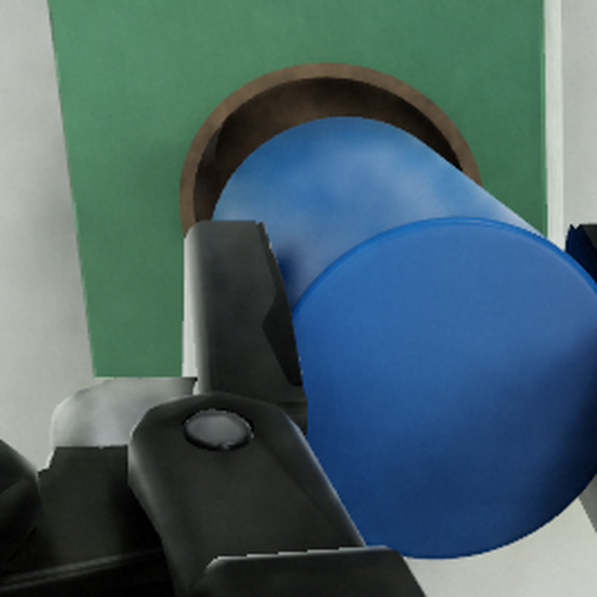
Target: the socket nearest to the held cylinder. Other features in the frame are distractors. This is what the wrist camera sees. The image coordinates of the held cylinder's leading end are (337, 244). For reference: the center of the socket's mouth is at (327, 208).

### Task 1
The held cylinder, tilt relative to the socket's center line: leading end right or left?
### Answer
left

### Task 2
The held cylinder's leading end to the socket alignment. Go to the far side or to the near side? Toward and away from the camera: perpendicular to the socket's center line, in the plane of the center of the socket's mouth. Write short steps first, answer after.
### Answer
Leading end at (337, 244), socket at (327, 208)
Gap along the axis ≈ 14.4 mm
Pushed straight in, it lands at (356, 200)
Its miss has a component of 19.0 px to the near side
Scale that way ≈ 7.68 px/mm
Offset = 19.0 / 7.68 = 2.5 mm
Answer: far side

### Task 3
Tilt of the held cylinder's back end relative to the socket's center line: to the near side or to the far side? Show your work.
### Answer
Leading end at (337, 244)
50 mm back along its center line: (425, 359)
If it were straight, that would be at (250, 450)
The difference has a component of 136.3 px to the near side
At about 9.89 px/mm, that's 136.3 / 9.89 = 13.8 mm
Its back end leans asin(13.8 / 50) = 16° that way, so its leading end points to the far side
Answer: near side
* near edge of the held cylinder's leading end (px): (383, 121)
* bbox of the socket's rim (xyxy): [194, 77, 469, 333]
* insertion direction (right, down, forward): [0.31, -0.41, 0.86]
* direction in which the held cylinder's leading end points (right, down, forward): [0.02, -0.24, 0.97]
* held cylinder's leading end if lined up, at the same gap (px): (307, 253)
